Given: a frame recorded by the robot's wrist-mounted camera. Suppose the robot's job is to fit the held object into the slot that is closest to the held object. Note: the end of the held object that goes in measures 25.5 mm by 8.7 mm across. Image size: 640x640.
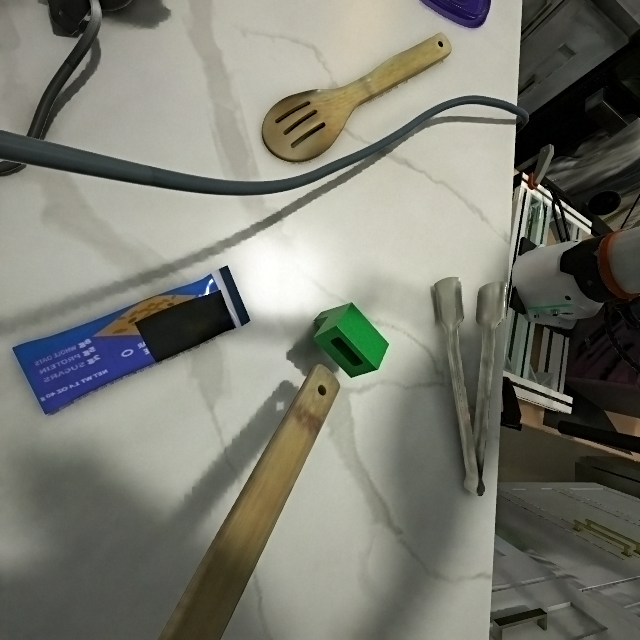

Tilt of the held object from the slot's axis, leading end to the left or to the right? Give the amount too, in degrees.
2 degrees left

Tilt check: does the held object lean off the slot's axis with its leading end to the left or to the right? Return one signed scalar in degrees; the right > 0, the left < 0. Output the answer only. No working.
-2

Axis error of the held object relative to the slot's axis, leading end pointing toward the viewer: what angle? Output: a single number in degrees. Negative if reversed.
-6

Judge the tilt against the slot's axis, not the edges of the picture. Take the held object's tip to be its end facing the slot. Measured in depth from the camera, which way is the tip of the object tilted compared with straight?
Away from the camera

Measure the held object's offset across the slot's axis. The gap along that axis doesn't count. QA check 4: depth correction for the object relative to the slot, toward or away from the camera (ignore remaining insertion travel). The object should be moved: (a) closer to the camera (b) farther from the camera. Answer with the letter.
a

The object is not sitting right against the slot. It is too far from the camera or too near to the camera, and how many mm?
Too far from the camera, by 19.1 mm.

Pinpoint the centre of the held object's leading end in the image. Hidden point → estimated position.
[327, 372]

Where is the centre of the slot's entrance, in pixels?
[346, 352]

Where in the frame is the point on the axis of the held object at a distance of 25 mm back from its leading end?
[314, 397]

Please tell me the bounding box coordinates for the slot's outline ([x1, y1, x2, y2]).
[329, 336, 364, 366]

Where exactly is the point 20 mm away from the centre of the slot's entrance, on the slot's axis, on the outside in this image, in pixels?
[335, 372]

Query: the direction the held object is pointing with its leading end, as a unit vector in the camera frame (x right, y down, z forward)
[0.38, -0.55, 0.74]

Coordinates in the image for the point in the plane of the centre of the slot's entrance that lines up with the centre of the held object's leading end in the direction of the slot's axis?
[333, 362]
